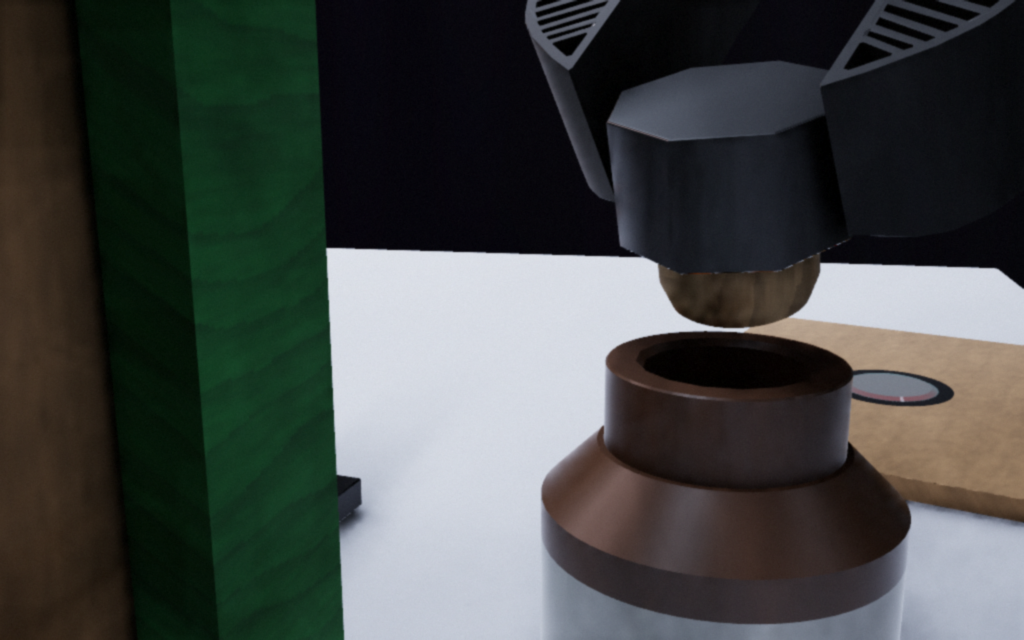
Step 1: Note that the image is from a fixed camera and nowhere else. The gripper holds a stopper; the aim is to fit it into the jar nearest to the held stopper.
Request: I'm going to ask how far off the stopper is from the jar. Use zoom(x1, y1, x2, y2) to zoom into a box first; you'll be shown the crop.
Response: zoom(490, 0, 1000, 510)
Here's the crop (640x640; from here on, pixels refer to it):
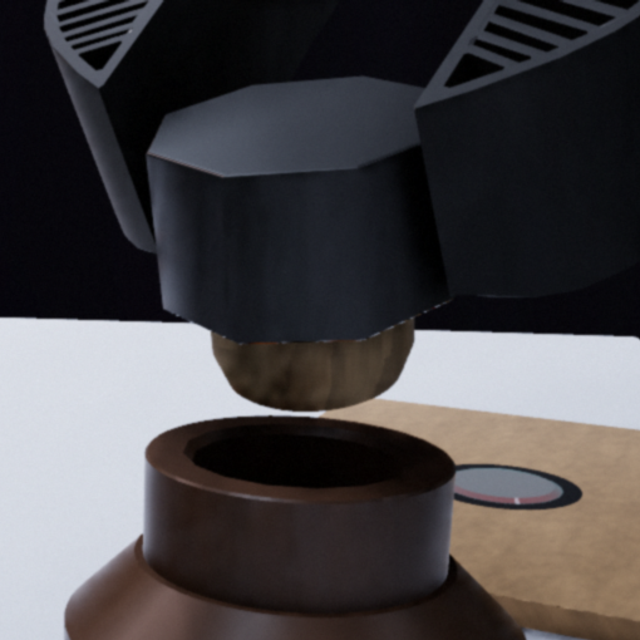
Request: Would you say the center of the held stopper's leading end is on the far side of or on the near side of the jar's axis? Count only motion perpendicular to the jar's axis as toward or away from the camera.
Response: far side
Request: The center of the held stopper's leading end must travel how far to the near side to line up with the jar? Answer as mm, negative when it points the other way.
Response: 3.2
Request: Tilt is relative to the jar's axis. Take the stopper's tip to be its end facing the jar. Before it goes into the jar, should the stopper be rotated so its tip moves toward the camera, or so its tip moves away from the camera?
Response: It should be rotated so its tip moves toward the camera.
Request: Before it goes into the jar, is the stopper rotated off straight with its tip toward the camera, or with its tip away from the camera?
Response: It's rotated with its tip away from the camera.
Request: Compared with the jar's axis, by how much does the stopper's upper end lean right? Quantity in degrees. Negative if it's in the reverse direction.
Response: -5
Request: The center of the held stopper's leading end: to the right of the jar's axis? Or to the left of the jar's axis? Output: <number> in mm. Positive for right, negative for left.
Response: 1.3
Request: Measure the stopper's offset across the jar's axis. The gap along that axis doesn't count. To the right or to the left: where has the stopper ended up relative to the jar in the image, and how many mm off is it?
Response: To the right, 1.3 mm
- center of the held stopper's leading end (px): (313, 371)
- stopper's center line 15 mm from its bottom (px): (306, 247)
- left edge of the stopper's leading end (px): (223, 375)
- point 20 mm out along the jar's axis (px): (306, 276)
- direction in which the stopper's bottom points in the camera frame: [0.15, 0.87, 0.46]
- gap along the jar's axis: 8.7 mm
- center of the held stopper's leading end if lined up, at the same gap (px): (301, 377)
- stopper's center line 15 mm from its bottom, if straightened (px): (320, 238)
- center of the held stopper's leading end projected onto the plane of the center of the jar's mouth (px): (309, 446)
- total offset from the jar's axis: 3.5 mm
